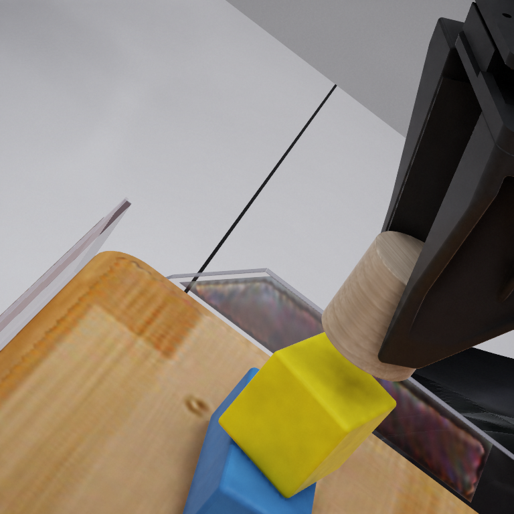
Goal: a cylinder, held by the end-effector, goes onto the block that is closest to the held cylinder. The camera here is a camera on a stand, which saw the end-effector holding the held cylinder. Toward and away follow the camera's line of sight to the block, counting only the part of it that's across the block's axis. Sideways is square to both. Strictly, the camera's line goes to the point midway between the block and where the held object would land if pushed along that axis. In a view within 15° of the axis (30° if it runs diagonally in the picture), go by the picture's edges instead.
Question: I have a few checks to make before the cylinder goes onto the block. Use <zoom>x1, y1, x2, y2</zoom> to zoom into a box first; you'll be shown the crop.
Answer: <zoom>220, 260, 440, 480</zoom>
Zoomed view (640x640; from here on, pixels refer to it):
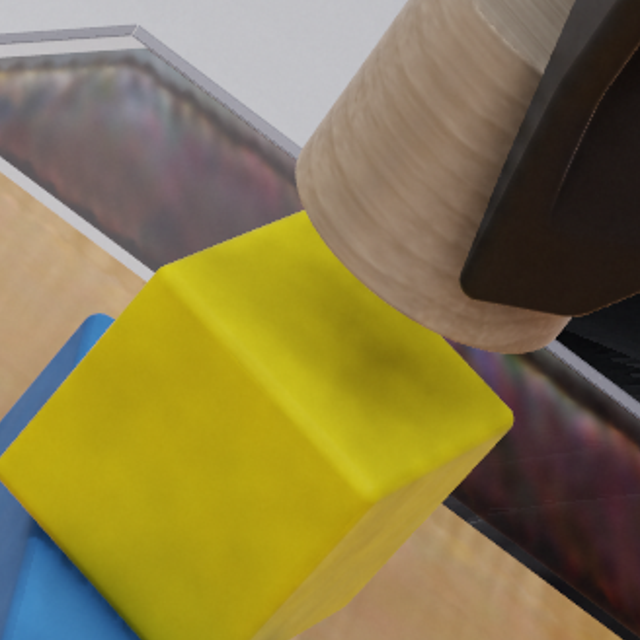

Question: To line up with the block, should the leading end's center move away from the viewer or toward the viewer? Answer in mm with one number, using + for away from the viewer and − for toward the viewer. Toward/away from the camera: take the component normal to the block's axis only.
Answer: -0.6

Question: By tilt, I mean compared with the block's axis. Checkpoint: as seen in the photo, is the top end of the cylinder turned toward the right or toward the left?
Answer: left
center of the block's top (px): (346, 341)
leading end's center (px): (429, 241)
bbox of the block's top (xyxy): [159, 198, 524, 498]
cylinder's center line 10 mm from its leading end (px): (484, 168)
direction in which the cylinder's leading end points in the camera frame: [-0.49, 0.74, 0.47]
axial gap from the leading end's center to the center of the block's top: 14.0 mm
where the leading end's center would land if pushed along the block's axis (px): (345, 336)
